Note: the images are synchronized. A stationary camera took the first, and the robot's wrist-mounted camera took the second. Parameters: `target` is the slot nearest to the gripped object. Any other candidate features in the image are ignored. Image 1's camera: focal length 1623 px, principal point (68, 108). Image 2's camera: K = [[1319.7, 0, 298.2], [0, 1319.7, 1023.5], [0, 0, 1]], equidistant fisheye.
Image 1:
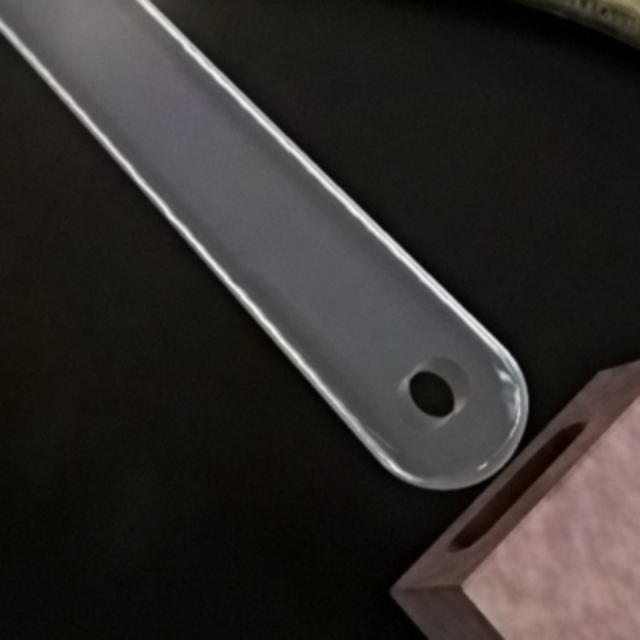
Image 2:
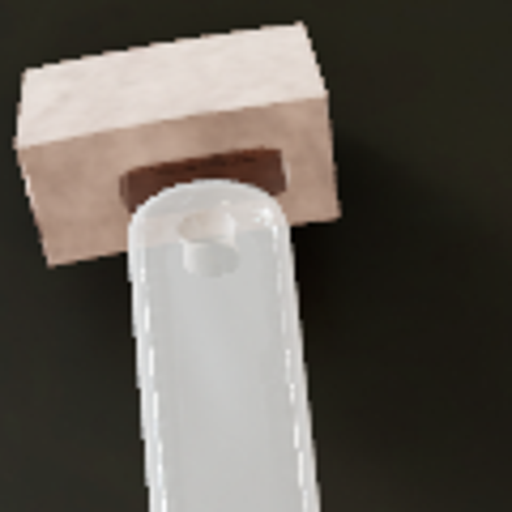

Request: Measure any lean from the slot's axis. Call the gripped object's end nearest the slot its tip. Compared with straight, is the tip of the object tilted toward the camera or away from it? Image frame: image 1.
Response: The tip is tilted 10° toward the camera.
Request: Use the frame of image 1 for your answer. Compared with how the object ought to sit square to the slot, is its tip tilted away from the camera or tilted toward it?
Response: Toward it
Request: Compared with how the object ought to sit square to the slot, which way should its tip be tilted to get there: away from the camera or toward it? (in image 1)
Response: Away from the camera
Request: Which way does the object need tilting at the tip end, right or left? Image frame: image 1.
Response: Left
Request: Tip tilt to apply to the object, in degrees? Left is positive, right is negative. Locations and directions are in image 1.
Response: +3°
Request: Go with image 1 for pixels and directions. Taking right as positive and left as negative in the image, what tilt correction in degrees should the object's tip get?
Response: -3°
